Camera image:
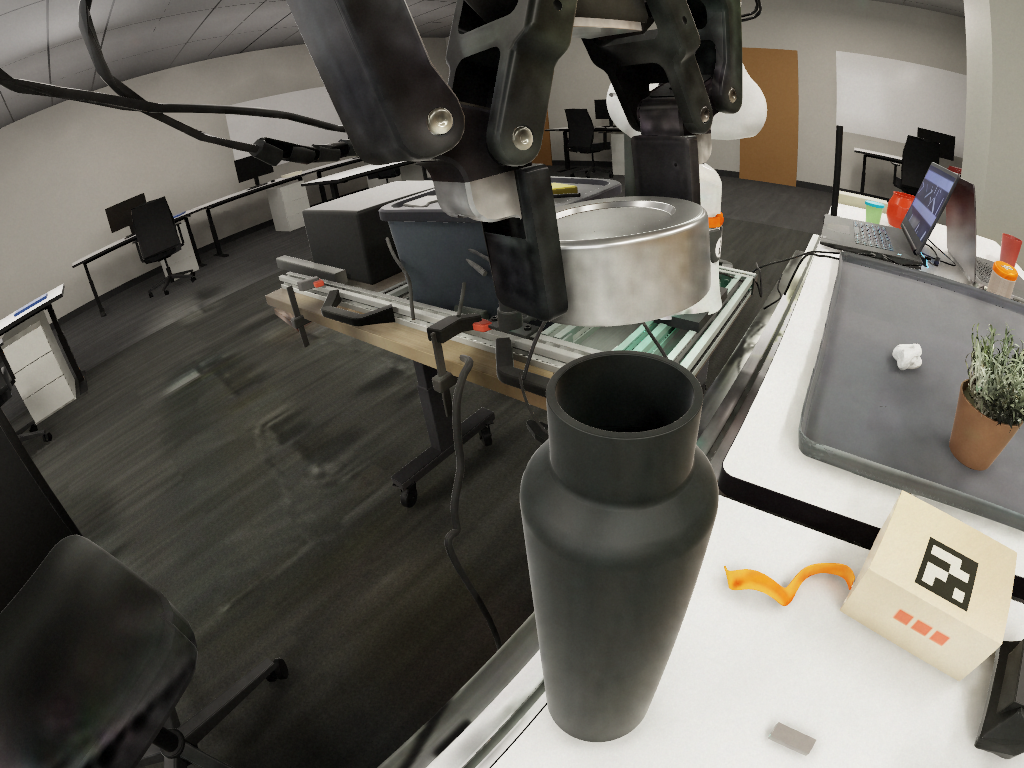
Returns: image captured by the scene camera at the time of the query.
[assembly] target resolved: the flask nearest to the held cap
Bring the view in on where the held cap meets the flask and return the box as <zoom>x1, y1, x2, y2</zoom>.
<zoom>420, 150, 760, 490</zoom>
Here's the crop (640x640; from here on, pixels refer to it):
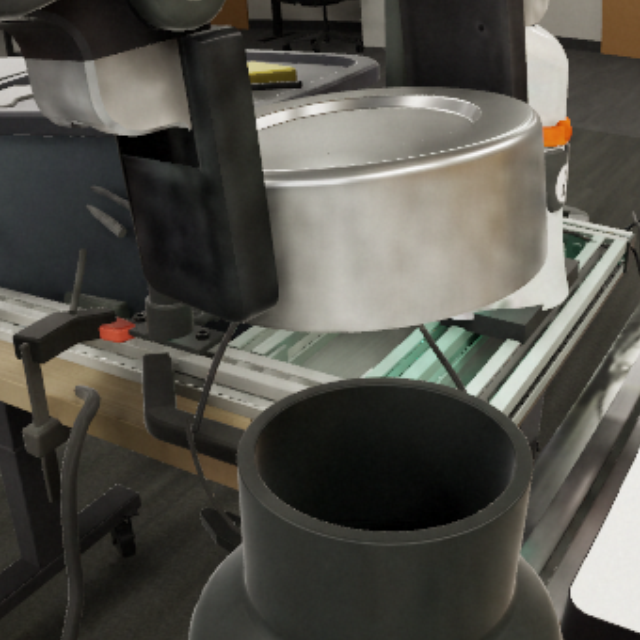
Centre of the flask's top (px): [385, 448]
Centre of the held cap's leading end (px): [367, 257]
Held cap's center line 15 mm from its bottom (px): [356, 165]
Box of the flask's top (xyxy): [236, 376, 533, 542]
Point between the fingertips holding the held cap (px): [358, 255]
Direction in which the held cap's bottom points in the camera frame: [0.19, 0.85, 0.50]

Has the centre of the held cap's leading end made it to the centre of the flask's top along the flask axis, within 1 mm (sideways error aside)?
No
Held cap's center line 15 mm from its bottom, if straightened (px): [365, 164]
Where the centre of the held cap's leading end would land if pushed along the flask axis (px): [367, 414]

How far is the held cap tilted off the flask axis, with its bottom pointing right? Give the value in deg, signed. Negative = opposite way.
5

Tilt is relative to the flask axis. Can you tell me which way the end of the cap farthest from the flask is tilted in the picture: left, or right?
Left

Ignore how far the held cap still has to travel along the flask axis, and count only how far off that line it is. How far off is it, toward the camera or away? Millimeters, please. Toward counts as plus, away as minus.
-10.6 mm

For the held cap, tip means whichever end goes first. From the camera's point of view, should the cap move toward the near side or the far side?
Toward the near side.

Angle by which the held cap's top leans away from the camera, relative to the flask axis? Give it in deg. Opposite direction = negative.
1
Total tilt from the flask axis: 5°
